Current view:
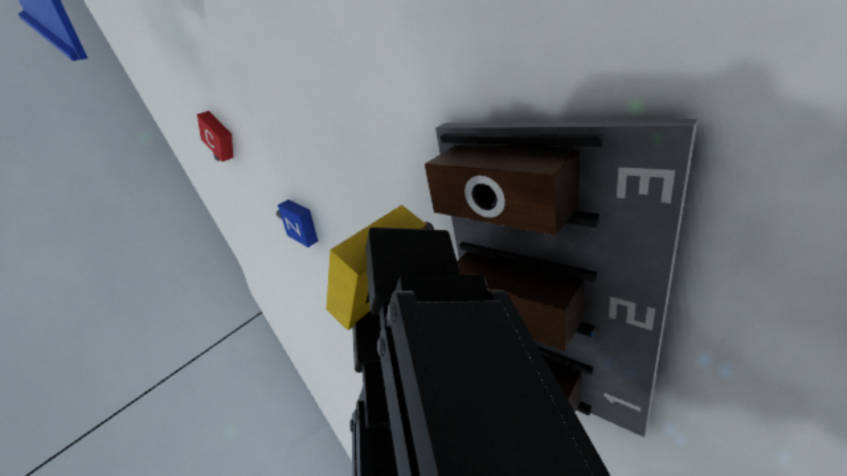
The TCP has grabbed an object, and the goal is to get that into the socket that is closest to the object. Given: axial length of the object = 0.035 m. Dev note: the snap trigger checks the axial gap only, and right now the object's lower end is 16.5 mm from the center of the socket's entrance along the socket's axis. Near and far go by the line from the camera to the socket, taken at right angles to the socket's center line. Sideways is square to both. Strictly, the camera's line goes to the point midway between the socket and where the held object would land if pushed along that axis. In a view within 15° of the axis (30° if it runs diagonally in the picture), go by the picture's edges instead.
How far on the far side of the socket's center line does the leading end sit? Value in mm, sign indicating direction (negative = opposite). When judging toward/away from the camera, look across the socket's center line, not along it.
9.8

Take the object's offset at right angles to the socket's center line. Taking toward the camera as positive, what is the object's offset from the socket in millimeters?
-9.8 mm

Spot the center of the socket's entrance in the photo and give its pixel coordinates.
[484, 196]

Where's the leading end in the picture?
[429, 227]

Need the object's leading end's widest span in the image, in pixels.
17 px

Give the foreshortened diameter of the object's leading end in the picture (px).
11 px

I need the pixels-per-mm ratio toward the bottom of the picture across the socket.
3.3

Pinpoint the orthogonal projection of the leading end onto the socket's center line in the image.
[453, 222]

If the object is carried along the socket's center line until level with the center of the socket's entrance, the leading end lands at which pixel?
[460, 203]
